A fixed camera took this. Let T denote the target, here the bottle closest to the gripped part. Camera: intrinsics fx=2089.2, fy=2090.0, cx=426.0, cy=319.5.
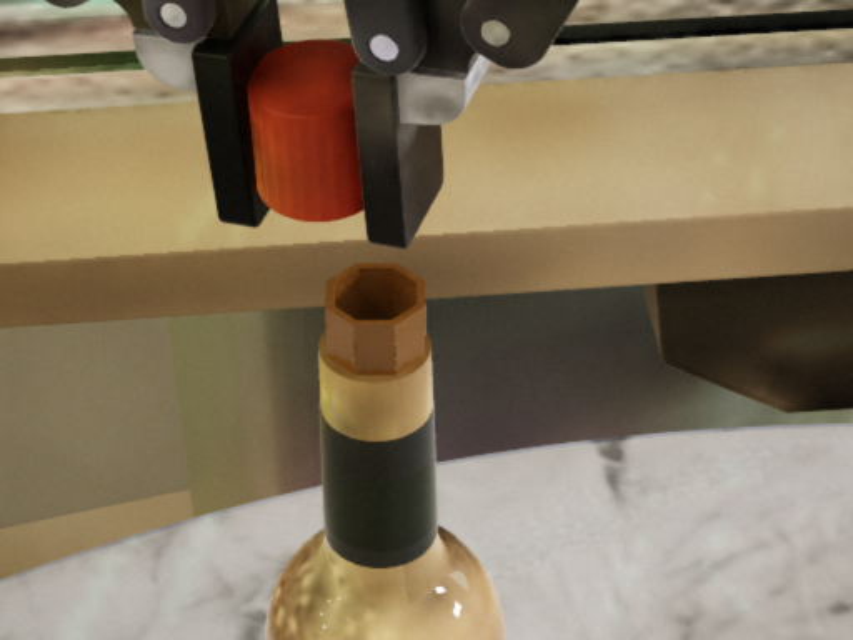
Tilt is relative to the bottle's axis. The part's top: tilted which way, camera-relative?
Toward the camera.
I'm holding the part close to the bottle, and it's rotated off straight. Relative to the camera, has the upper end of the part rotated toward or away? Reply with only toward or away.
toward
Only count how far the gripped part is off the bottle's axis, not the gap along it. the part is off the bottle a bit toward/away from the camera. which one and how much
away, 7.1 mm
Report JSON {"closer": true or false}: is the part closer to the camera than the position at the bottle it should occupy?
{"closer": false}
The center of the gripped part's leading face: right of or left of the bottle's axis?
Left
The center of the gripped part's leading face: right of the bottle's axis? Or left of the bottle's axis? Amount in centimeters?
Left, 0.84 cm
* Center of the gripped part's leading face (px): (321, 179)
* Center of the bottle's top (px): (374, 293)
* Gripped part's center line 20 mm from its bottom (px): (310, 87)
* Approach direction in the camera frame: [0.01, 0.77, 0.64]
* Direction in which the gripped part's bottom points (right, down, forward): [0.06, 0.73, 0.69]
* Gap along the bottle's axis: 2.01 cm
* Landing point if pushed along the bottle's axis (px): (326, 270)
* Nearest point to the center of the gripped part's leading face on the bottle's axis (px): (371, 201)
